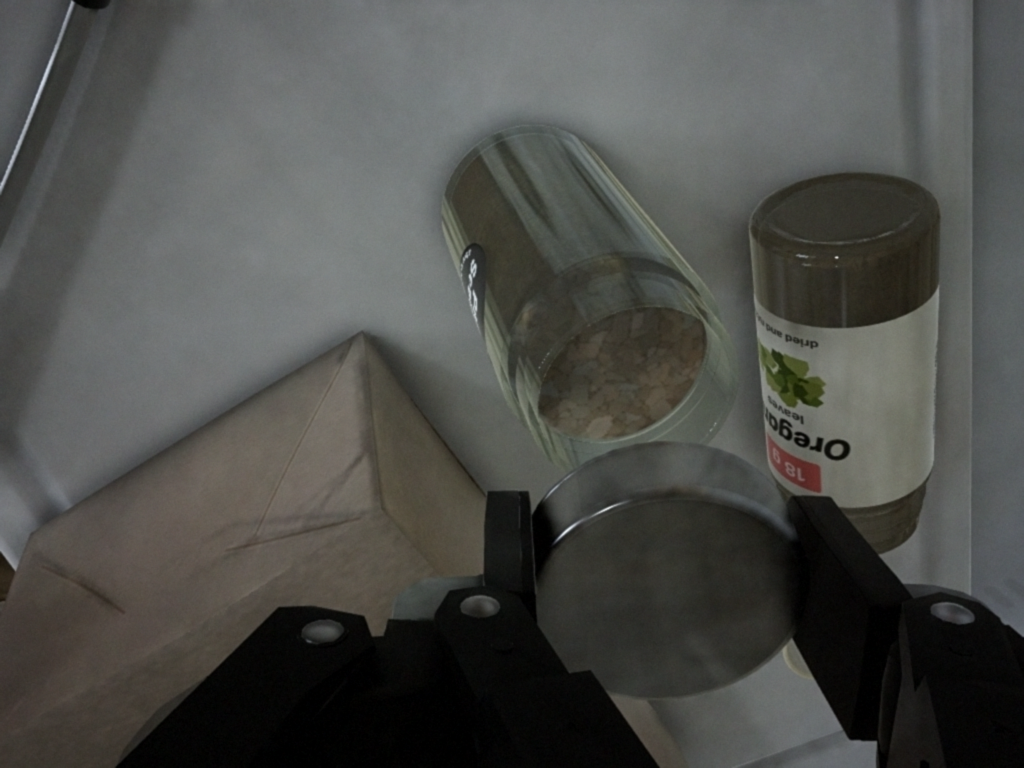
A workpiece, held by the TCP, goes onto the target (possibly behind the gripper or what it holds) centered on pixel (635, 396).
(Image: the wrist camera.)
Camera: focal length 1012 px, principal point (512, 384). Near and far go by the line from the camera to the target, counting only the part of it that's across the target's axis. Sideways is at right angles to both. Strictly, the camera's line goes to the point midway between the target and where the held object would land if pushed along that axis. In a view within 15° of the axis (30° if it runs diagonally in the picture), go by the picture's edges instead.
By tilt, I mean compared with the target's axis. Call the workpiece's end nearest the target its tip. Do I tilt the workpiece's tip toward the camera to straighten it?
Yes.
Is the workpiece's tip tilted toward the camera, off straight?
No.
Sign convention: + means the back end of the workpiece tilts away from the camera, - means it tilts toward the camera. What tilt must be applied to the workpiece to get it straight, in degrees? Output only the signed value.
+5.2
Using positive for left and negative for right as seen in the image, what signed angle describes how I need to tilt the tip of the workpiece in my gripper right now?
9.4°
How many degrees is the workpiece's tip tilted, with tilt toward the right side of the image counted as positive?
9.4°
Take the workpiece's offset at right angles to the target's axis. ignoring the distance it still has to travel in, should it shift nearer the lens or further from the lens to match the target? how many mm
nearer the lens, 13 mm
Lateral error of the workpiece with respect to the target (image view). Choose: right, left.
Left
